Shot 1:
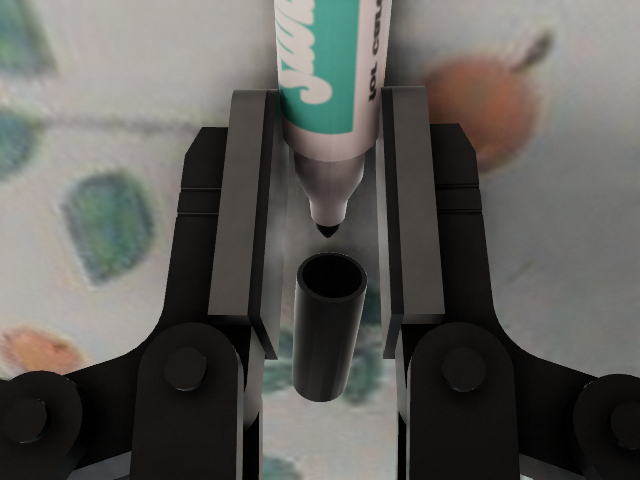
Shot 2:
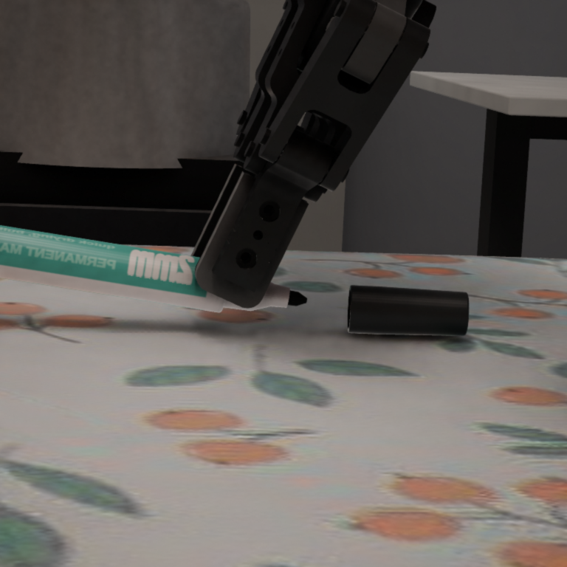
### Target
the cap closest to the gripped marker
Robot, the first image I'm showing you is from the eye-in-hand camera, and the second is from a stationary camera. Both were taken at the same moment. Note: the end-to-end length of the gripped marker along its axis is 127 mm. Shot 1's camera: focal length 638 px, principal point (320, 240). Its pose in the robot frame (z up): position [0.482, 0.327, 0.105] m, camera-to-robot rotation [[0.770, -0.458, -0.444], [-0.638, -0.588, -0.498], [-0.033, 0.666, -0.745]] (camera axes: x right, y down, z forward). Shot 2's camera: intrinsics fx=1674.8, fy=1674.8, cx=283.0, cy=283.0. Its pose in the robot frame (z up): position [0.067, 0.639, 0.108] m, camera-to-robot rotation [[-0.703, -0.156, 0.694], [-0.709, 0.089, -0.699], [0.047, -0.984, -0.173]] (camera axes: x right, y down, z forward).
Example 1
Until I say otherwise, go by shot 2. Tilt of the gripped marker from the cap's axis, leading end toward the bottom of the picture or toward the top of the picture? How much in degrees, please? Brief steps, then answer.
Leading end at (306, 300)
50 mm back along its center line: (149, 275)
If it were straight, that would be at (148, 293)
The difference has a component of 18.1 px toward the top of the picture
At about 3.19 px/mm, that's 18.1 / 3.19 = 5.7 mm
Its tail end leans asin(5.7 / 50) = 7° that way, so its leading end points toward the bottom of the picture
Answer: Down, 7°

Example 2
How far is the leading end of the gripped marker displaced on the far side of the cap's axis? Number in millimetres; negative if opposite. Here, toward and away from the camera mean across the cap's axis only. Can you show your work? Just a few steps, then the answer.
Shot 2: leading end at (306, 300), cap at (349, 309)
Shot 1: leading end at (327, 234), cap at (332, 275)
Let g be the gap along the axis, d the offset away from shot 2's camera, and s the offset downward in shot 2
s ≈ -2.1 mm
In shot 2 it looks 13.5 mm out along the axis: 1.0 g + 0.06 d = 13.5
In shot 1 it looks -1.9 mm across the axis (right is positive): 0.97 d - 0.25 s = -1.9
Solving: g = 13.6 mm, d = -2.5 mm
Answer: -2.5

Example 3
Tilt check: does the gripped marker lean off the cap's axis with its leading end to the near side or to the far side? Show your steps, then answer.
If it were straight, the gripped marker would be seen about 88° from end-on
It's seen about 83° from end-on
Its tail end leans 88 - 83 = 5° to the near side, so its leading end points to the far side
Answer: Far side

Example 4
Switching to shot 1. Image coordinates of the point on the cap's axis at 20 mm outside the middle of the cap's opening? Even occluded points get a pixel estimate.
(341, 202)

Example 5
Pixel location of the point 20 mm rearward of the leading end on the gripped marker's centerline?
(329, 158)

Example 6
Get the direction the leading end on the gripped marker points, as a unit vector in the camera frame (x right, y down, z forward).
[-0.01, 0.65, 0.76]

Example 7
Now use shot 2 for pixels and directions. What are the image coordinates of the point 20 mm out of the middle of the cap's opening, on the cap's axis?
(286, 306)

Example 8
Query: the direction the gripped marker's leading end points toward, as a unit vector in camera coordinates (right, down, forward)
[0.98, 0.16, 0.11]

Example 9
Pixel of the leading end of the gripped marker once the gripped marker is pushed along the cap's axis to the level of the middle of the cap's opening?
(349, 302)

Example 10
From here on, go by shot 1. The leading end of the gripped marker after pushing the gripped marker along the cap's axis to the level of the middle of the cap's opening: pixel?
(322, 283)
